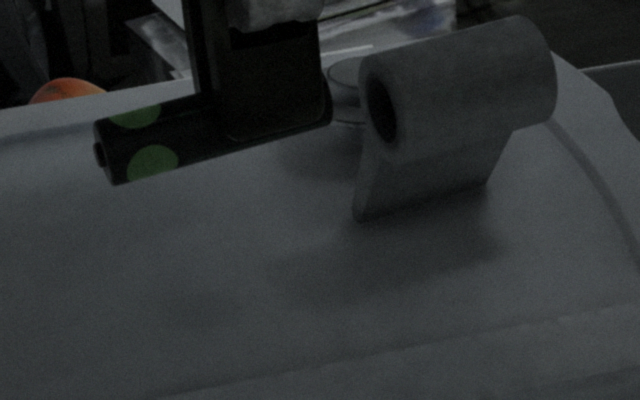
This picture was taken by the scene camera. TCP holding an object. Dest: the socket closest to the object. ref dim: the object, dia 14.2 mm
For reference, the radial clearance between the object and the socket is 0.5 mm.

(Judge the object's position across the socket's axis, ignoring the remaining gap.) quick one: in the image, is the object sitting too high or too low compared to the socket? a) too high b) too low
a
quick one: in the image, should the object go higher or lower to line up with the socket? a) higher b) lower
b
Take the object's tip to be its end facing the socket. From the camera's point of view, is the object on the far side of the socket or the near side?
The near side
